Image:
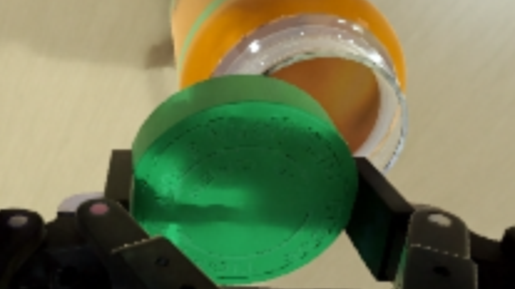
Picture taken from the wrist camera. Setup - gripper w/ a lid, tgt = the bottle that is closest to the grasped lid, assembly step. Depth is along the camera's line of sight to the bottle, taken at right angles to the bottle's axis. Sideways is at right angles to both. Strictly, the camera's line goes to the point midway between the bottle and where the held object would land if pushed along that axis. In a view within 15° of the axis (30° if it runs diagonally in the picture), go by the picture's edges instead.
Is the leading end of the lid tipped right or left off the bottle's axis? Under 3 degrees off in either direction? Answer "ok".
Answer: ok
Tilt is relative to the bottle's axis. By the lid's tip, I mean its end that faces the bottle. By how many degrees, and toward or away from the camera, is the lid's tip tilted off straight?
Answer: 3 degrees, toward the camera.
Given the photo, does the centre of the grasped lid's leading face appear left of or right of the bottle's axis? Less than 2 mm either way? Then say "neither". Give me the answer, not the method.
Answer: left
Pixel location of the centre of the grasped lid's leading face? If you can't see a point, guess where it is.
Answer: [232, 171]
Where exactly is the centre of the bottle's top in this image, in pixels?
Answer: [314, 139]
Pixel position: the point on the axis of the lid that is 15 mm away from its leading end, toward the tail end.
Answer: [239, 198]
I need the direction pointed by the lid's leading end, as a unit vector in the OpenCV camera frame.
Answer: [0.00, -0.52, 0.86]
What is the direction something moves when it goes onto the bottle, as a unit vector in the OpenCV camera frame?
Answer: [0.03, -0.48, 0.88]
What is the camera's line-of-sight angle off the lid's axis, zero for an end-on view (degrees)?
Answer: 36 degrees
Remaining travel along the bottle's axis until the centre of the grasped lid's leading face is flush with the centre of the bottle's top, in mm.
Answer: 7.6 mm
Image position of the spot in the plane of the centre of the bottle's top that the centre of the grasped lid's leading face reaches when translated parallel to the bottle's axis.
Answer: [229, 160]
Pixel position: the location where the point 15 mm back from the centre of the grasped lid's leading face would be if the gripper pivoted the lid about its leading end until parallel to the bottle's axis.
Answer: [238, 197]
